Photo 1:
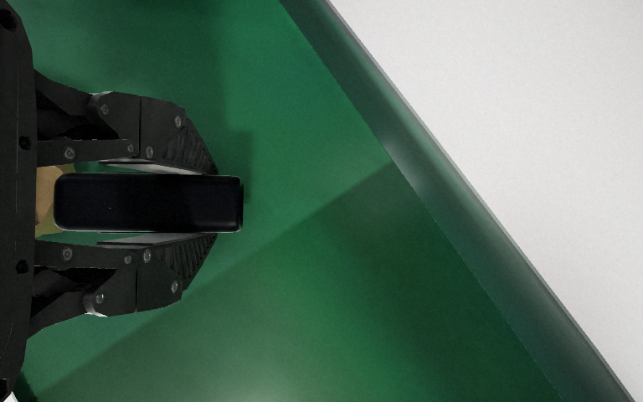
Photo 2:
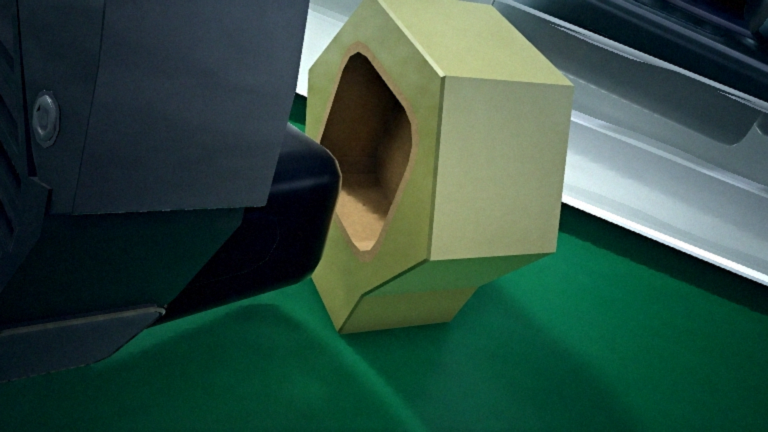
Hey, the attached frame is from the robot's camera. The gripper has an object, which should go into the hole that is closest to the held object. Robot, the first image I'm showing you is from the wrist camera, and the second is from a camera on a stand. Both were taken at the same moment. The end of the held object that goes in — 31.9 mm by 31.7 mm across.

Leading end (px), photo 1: (69, 202)
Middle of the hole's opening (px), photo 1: (31, 193)
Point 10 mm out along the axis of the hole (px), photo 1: (50, 199)
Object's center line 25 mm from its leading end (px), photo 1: (115, 202)
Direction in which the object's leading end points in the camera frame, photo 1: [-1.00, -0.02, -0.06]
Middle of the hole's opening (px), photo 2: (359, 151)
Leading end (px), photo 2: (294, 191)
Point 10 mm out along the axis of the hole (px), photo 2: (318, 150)
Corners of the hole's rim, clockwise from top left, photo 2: (353, 38), (421, 131), (366, 266), (311, 167)
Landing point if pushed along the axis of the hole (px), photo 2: (350, 190)
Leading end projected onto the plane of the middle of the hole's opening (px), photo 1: (45, 194)

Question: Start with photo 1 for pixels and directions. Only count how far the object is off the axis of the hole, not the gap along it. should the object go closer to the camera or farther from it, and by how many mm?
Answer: closer to the camera, 9.5 mm

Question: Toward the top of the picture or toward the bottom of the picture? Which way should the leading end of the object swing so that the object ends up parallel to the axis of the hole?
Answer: Up

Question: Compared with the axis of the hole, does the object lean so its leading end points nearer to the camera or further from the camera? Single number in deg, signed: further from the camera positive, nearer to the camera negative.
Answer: 5

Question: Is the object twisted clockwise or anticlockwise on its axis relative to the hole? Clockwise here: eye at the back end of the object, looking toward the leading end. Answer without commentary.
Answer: Anticlockwise

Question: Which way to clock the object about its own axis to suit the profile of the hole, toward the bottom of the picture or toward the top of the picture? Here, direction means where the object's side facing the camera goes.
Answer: Up

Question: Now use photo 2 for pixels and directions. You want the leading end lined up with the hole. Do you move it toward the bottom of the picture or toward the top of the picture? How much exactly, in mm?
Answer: 8.7 mm up

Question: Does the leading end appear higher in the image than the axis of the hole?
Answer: No

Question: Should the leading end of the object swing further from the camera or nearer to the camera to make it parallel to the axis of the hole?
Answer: Nearer

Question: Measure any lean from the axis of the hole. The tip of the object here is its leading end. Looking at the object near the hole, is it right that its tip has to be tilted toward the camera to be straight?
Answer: Yes
